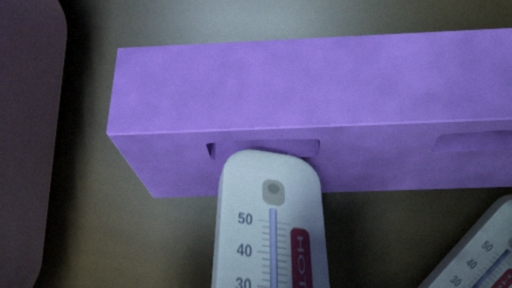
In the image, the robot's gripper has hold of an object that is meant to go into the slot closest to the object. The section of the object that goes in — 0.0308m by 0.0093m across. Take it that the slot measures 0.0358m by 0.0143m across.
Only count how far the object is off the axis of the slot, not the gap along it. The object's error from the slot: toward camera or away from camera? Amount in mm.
Away from camera, 1.6 mm.

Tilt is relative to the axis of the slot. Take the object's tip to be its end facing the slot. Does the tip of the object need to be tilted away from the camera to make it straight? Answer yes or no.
no

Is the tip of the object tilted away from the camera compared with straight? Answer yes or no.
yes

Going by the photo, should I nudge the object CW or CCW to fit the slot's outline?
Nudge it 17° CCW.

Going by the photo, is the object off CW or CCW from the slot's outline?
It's off 17° CW.

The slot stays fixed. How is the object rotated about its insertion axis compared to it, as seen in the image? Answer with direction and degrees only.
clockwise 17 degrees

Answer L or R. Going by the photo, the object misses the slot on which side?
R
